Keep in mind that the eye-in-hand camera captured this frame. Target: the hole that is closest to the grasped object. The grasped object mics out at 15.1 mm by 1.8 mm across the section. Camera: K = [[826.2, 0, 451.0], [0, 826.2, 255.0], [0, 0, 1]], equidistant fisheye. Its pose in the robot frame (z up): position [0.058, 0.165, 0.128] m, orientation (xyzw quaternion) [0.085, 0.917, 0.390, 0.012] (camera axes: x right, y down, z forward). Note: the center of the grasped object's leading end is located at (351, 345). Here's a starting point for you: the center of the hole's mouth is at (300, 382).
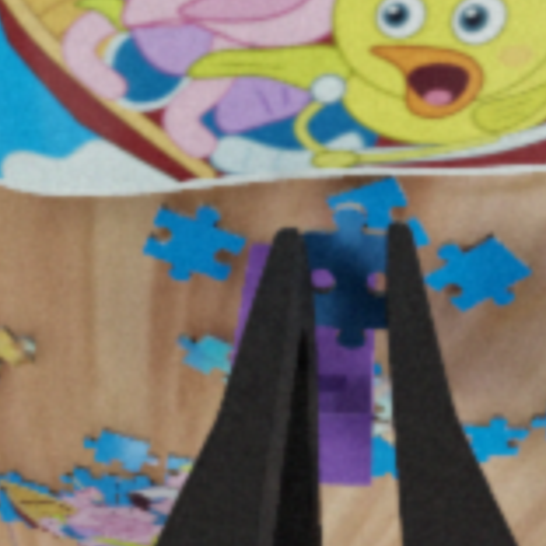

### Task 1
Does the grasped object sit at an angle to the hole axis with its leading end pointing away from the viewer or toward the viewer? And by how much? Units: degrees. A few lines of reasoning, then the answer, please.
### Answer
If it were straight, the grasped object would be seen about 38° from end-on
It's seen about 46° from end-on
Its back end leans 46 - 38 = 8° away from the viewer, so its leading end points toward the viewer
Final answer: Toward, 8 degrees

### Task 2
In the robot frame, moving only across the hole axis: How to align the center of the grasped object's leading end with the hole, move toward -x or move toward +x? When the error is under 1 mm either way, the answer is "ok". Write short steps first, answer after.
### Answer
Move to the right ≈ -9.8 mm, along [-0.96, 0.25, -0.10]
Move away from the viewer ≈ 1.0 mm, along [0.09, -0.02, -1.00]
x: -9.8 × -0.96 + 1.0 × 0.09 = 9.5 mm
Final answer: +x

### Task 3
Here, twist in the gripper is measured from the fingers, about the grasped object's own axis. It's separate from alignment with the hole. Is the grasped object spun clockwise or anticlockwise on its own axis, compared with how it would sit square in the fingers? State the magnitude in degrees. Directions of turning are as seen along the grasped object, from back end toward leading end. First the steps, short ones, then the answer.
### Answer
Across its leading end, its midline runs from (337, 344) to (365, 346)
Square in the fingers, that would run from (337, 345) to (365, 345)
So it's rolled about 1° clockwise
Final answer: Clockwise, 1 degree

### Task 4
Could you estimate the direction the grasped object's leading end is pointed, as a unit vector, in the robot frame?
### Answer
[0.23, 0.96, 0.15]

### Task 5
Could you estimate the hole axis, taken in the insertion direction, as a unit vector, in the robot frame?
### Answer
[0.25, 0.97, 0.00]

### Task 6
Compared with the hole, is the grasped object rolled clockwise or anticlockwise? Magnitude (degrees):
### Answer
Clockwise, 3 degrees

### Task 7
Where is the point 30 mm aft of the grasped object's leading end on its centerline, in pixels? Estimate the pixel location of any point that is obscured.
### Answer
(349, 205)

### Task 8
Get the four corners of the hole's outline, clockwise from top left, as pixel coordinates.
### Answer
(256, 372), (346, 375), (345, 392), (254, 389)

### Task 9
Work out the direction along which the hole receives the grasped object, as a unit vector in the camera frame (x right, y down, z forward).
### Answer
[-0.08, 0.70, 0.71]

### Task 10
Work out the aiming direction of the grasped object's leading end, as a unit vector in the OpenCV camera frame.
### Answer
[-0.07, 0.80, 0.60]

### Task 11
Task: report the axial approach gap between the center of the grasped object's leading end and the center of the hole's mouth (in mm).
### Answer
12.1 mm

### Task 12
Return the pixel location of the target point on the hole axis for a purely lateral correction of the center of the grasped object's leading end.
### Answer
(296, 343)

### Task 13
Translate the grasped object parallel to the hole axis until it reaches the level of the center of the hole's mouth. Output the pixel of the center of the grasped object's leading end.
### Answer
(352, 384)

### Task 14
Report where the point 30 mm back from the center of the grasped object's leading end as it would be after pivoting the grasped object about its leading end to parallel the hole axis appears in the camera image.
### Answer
(350, 223)

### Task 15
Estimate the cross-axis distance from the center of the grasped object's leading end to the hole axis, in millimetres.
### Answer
9.8 mm
